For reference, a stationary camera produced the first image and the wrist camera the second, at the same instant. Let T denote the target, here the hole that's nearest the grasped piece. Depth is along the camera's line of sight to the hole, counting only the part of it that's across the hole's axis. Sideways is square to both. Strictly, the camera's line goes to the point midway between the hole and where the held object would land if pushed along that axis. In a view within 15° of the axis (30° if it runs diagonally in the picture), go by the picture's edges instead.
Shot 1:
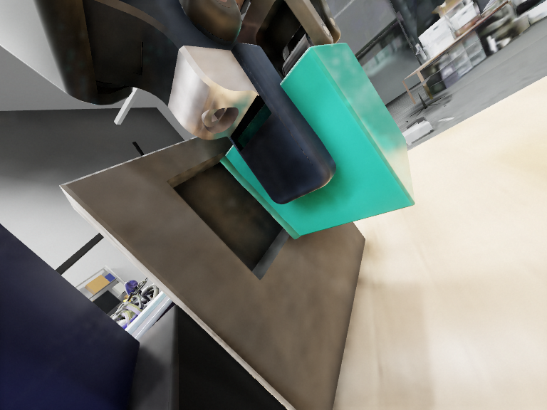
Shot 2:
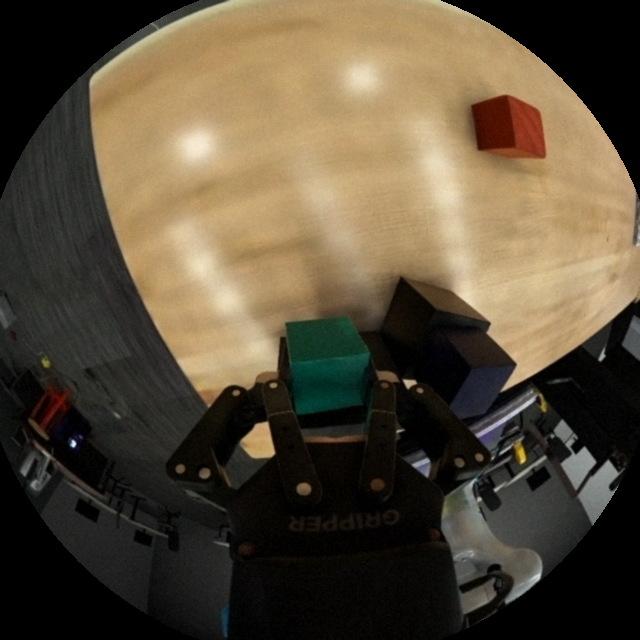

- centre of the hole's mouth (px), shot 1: (255, 198)
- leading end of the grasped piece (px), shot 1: (280, 176)
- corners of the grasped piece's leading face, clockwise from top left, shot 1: (217, 163), (270, 124), (319, 184), (292, 240)
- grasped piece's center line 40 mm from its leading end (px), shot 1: (357, 121)
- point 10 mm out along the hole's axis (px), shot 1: (269, 188)
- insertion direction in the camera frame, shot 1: [-0.61, 0.34, 0.71]
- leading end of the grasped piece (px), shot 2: (324, 388)
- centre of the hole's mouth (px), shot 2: (350, 387)
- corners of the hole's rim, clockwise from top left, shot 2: (316, 370), (373, 365), (390, 407), (321, 415)
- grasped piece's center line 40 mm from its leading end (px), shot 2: (324, 343)
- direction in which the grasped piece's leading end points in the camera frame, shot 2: [0.01, 0.87, 0.49]
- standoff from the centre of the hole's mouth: 2 mm
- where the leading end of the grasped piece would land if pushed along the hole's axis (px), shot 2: (324, 390)
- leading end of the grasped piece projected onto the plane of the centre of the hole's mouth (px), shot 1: (278, 177)
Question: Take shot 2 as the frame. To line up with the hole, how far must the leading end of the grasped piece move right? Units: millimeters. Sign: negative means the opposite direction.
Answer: 20
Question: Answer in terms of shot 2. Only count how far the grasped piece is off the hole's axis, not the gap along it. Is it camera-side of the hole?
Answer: Yes.
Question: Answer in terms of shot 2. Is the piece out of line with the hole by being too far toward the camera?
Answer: Yes
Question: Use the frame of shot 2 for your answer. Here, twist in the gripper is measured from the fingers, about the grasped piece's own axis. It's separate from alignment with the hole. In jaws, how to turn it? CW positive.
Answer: +9°
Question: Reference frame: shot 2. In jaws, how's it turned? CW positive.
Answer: -9°
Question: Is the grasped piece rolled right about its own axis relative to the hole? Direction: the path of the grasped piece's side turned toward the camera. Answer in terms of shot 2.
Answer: yes
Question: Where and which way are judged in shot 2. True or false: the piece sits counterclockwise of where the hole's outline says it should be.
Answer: True.
